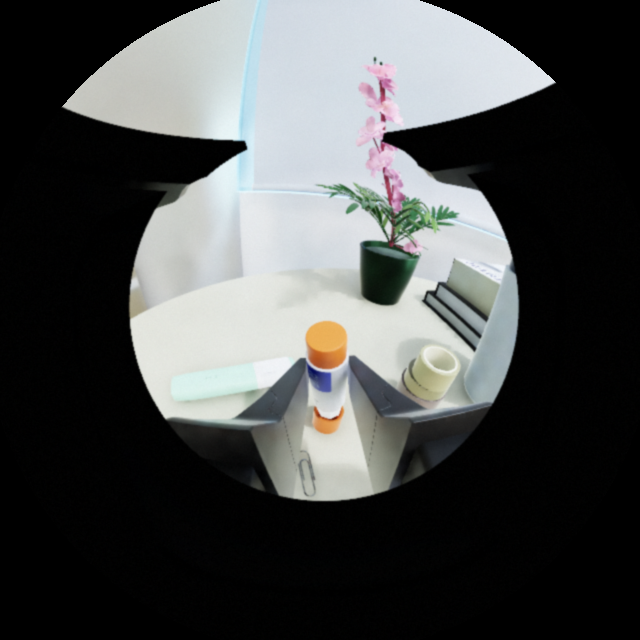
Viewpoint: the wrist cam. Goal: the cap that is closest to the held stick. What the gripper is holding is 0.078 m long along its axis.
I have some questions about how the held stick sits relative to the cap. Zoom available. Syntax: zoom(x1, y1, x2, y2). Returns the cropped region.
zoom(270, 340, 390, 460)
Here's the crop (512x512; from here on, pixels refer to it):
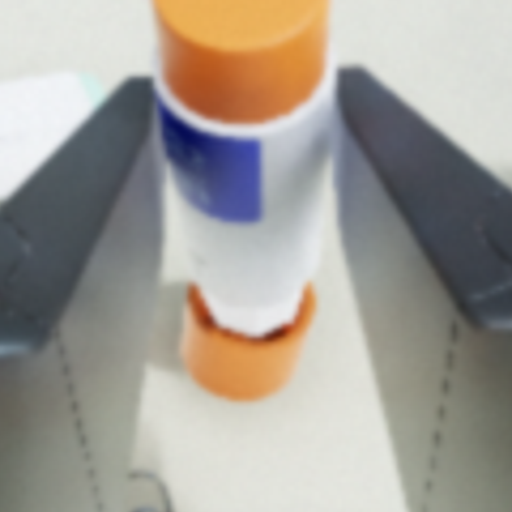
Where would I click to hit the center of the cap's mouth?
(252, 297)
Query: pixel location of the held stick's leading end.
(253, 290)
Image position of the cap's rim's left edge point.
(197, 286)
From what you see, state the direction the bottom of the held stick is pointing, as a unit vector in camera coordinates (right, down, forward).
[0.05, 0.71, 0.71]
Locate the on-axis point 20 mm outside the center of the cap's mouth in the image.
(267, 224)
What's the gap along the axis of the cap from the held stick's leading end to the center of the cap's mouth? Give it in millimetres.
2.5 mm
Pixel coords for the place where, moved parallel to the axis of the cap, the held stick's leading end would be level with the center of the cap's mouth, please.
(251, 298)
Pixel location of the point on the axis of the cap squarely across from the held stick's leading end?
(254, 289)
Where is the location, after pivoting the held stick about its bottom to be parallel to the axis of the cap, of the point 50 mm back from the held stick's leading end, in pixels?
(298, 69)
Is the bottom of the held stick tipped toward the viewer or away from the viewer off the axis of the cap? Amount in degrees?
Away, 13°
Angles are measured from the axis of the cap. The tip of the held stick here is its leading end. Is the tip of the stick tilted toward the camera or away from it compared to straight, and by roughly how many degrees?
Away from the camera, 13°
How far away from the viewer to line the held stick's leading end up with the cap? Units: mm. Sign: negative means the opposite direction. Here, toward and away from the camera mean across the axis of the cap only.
0.2
